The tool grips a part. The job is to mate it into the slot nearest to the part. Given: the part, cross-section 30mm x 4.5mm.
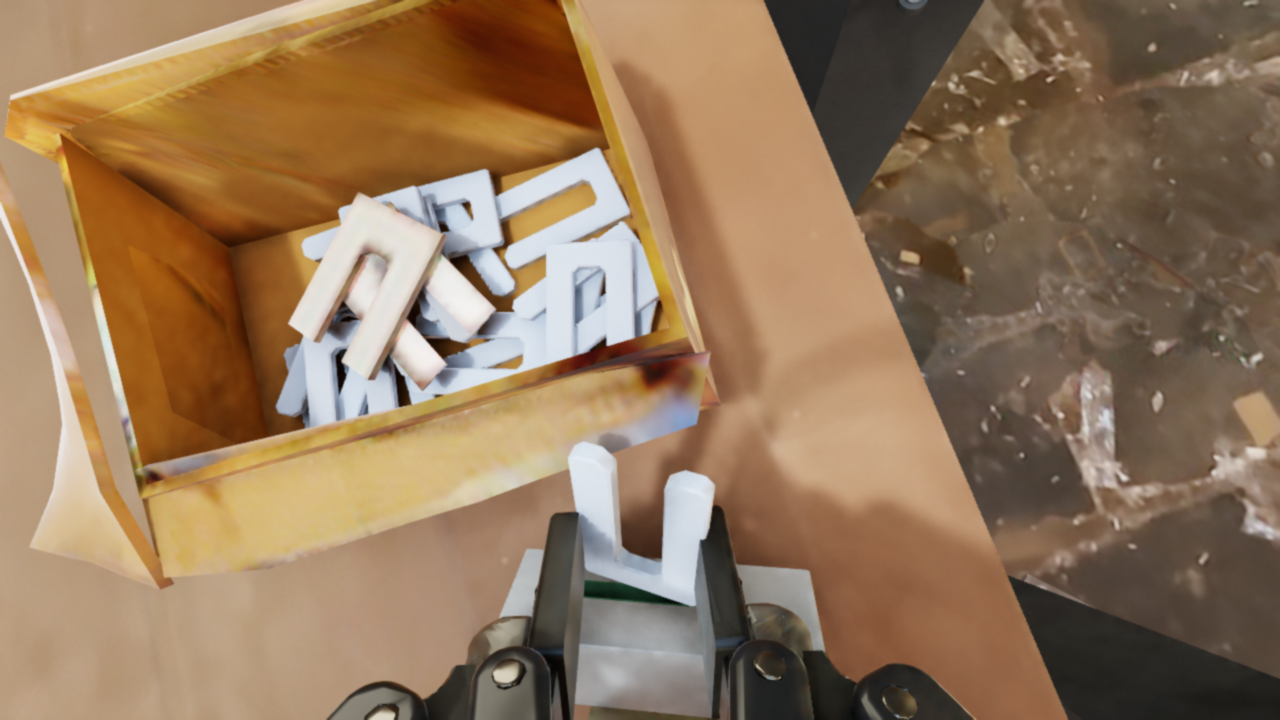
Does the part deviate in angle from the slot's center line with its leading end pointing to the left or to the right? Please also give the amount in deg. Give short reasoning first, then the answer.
Leading end at [641, 581]
50 mm back along its center line: [639, 465]
If it were straight, that would be at [640, 412]
The difference has a component of 2.4 px to the left
At about 4.8 px/mm, that's 2.4 / 4.8 = 0.5 mm
Its tail end leans asin(0.5 / 50) = 1° that way, so its leading end points to the right
Final answer: right, 1 degree

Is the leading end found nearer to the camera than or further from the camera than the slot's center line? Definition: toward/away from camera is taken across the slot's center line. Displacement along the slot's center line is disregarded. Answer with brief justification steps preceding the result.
Leading end at [641, 581], slot at [628, 592]
Gap along the axis ≈ 10.1 mm
Pushed straight in, it lands at [642, 609]
Its miss has a component of 17.7 px nearer to the camera
Scale that way ≈ 2.97 px/mm
Offset = 17.7 / 2.97 = 6.0 mm
Final answer: nearer

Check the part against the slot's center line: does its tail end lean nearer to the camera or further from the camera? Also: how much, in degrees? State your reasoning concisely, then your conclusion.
If it were straight, the part would be seen about 44° from end-on
It's seen about 25° from end-on
Its tail end leans 44 - 25 = 19° nearer to the camera, so its leading end points further from the camera
Final answer: nearer, 19 degrees

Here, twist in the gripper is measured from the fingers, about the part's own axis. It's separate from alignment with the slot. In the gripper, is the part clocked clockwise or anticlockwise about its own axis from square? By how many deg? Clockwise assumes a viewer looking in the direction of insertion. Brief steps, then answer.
Across its leading end, its midline runs from [587, 563] to [698, 600]
Square in the fingers, that would run from [583, 582] to [700, 579]
So it's rolled about 21° clockwise
Final answer: clockwise, 21 degrees

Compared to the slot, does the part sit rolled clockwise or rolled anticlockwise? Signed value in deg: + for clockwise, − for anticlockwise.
13

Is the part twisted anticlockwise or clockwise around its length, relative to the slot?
clockwise
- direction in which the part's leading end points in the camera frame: [0.01, 0.72, 0.70]
